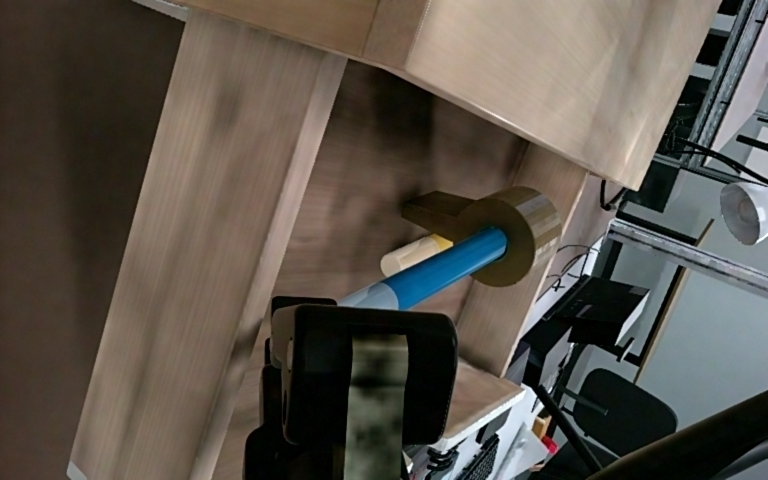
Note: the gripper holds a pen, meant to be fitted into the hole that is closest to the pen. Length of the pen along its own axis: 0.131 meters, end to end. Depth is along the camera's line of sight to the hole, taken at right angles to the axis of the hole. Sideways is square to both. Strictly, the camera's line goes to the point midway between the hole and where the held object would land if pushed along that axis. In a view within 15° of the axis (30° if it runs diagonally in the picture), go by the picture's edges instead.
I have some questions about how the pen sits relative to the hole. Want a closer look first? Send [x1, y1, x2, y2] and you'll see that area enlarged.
[440, 180, 560, 300]
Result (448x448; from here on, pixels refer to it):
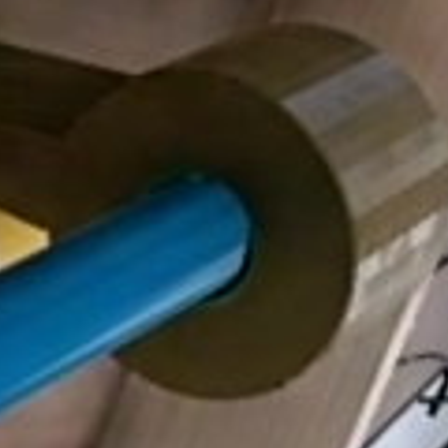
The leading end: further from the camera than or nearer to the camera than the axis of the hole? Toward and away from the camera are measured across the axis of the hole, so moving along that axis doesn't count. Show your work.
Leading end at (208, 226), hole at (192, 238)
Gap along the axis ≈ 2.8 mm
Pushed straight in, it lands at (217, 221)
Its miss has a component of 30.5 px nearer to the camera
Scale that way ≈ 6.49 px/mm
Offset = 30.5 / 6.49 = 4.7 mm
Answer: Nearer
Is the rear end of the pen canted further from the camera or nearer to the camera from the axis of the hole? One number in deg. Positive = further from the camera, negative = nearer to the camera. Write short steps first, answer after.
If it were straight, the pen would be seen about 30° from end-on
It's seen about 32° from end-on
Its rear end leans 32 - 30 = 2° further from the camera, so its leading end points nearer to the camera
Answer: +2
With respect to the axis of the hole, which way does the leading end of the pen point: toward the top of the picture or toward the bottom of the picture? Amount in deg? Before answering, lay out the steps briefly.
Leading end at (208, 226)
30 mm back along its center line: (93, 287)
If it were straight, that would be at (98, 288)
The difference has a component of 2.9 px toward the top of the picture
At about 8.2 px/mm, that's 2.9 / 8.2 = 0.4 mm
Its rear end leans asin(0.4 / 30) = 1° that way, so its leading end points toward the bottom of the picture
Answer: 1 deg down
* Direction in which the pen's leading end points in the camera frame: [0.61, -0.25, 0.75]
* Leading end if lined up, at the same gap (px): (183, 243)
